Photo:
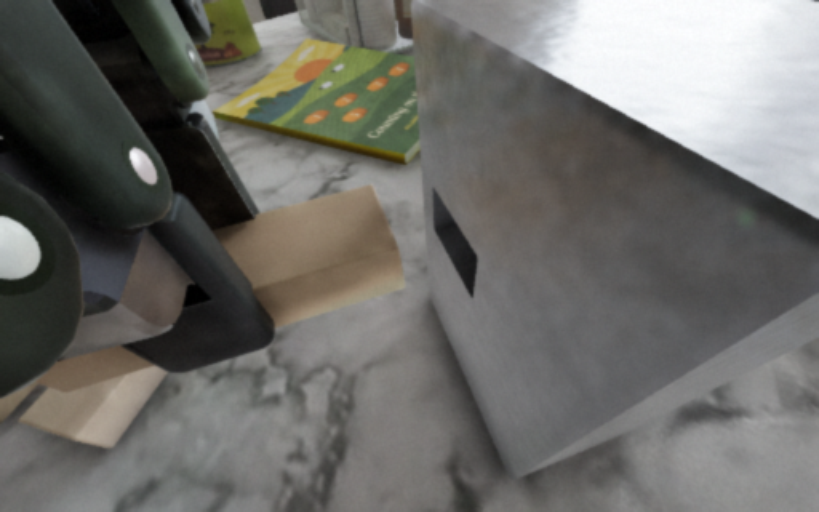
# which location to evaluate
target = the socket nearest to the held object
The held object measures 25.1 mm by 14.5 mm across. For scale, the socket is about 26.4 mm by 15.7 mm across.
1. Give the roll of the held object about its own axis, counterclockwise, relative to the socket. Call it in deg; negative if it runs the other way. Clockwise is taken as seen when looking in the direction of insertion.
1
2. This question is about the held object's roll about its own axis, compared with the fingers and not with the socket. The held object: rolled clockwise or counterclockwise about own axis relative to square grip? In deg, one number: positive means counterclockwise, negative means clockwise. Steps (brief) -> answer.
Across its leading end, its midline runs from (384, 211) to (393, 252)
Square in the fingers, that would run from (385, 212) to (392, 252)
So it's rolled about 2° counterclockwise
Answer: 2
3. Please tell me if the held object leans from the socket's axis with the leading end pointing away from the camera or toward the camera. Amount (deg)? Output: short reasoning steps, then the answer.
Leading end at (389, 233)
30 mm back along its center line: (268, 268)
If it were straight, that would be at (267, 268)
The difference has a component of 0.3 px away from the camera
At about 1.31 px/mm, that's 0.3 / 1.31 = 0.2 mm
Its tail end leans asin(0.2 / 30) = 0° that way
Answer: 0°
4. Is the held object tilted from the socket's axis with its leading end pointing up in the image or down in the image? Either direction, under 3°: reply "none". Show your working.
Leading end at (389, 233)
30 mm back along its center line: (268, 268)
If it were straight, that would be at (267, 268)
The difference has a component of 0.0 px down in the image
At about 4.23 px/mm, that's 0.0 / 4.23 = 0.0 mm
Its tail end leans asin(0.0 / 30) = 0° that way
Answer: none
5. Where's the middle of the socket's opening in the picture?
(451, 240)
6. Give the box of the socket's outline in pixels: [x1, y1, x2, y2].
[432, 185, 477, 299]
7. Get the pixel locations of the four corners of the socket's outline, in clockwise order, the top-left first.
(432, 185), (477, 257), (472, 299), (433, 228)
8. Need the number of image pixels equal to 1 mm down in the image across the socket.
4.0
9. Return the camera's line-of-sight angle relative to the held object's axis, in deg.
85
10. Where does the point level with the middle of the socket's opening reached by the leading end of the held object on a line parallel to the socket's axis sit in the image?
(442, 218)
